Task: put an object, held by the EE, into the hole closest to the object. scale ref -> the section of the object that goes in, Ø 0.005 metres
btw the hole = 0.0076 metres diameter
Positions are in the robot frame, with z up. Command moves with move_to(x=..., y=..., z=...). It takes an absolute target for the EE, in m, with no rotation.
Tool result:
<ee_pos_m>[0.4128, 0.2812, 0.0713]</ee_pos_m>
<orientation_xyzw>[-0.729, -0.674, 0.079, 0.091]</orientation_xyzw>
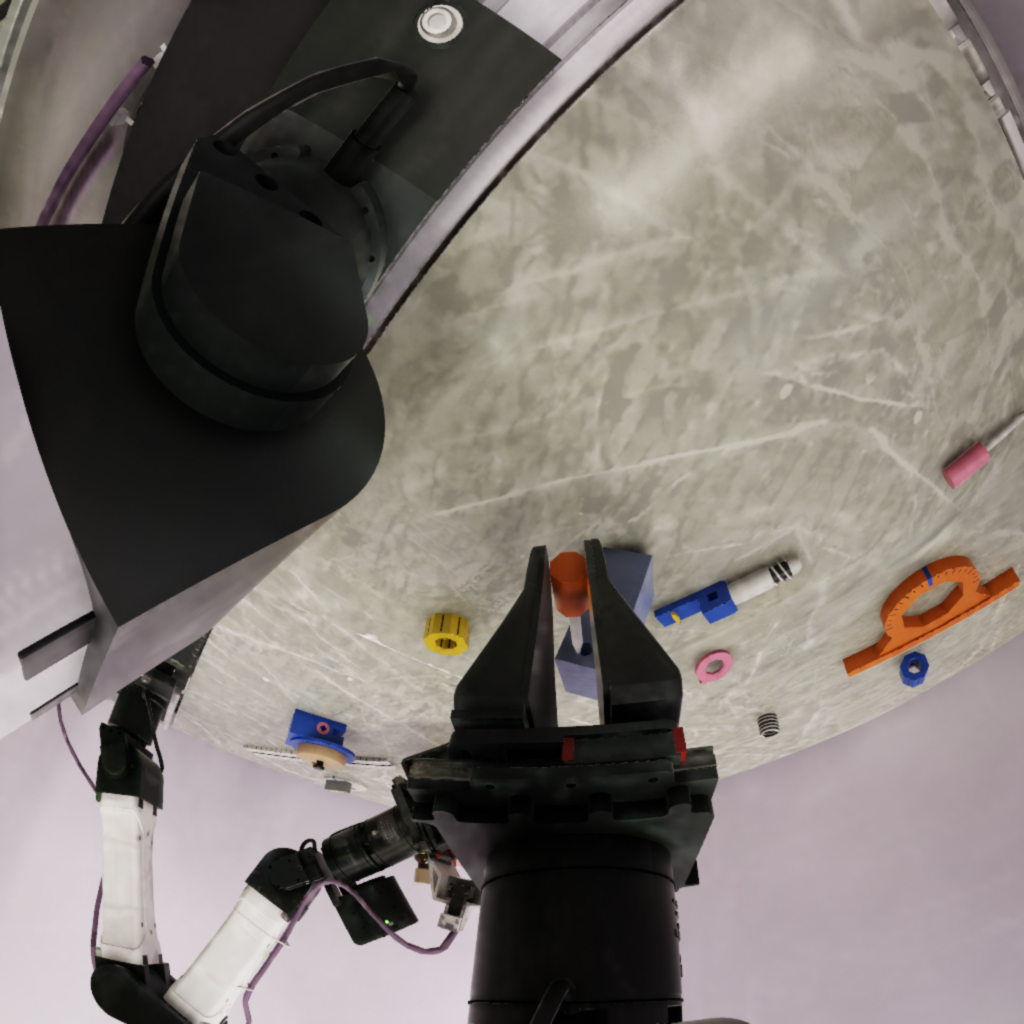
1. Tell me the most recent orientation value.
[-0.729, -0.674, 0.079, 0.091]
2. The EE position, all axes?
[0.4128, 0.2812, 0.0713]
